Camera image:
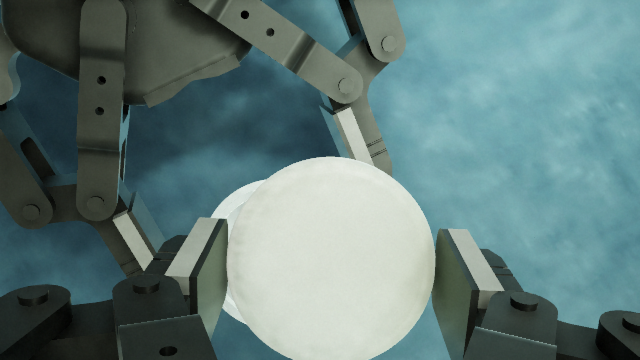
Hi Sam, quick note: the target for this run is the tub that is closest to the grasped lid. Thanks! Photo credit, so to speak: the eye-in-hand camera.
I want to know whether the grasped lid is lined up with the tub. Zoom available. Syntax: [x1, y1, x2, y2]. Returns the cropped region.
[120, 10, 470, 360]
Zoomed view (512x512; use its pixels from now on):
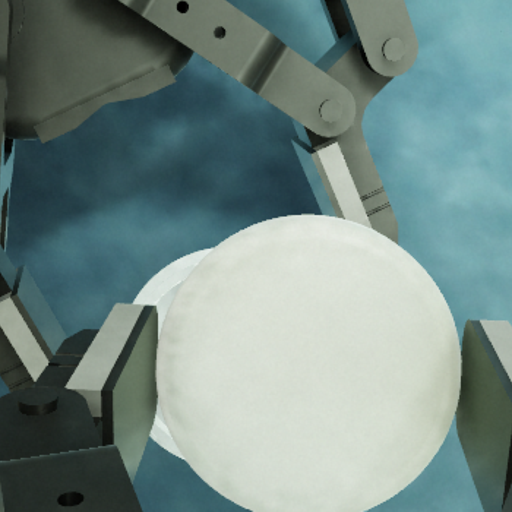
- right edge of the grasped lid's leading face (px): [453, 361]
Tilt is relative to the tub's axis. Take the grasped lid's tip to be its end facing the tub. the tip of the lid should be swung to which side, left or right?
left
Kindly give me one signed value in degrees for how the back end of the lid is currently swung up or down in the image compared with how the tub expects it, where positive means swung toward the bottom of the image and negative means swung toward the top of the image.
+4.2°
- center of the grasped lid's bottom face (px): [307, 361]
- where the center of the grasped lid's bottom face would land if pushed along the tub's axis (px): [299, 351]
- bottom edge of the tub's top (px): [229, 466]
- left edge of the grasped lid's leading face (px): [161, 360]
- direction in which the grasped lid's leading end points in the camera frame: [-0.01, -0.05, 1.00]
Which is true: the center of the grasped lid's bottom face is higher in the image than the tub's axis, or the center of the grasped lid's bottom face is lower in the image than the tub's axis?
higher
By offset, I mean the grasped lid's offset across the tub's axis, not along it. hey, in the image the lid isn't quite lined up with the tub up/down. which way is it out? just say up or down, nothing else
up
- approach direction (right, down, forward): [-0.06, 0.03, 1.00]
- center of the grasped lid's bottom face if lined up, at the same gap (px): [228, 373]
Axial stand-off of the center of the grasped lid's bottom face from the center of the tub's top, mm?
Can't tell exactly when looking along the axis: roughly 14 to 33 mm. A look from the side would help.
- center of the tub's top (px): [229, 361]
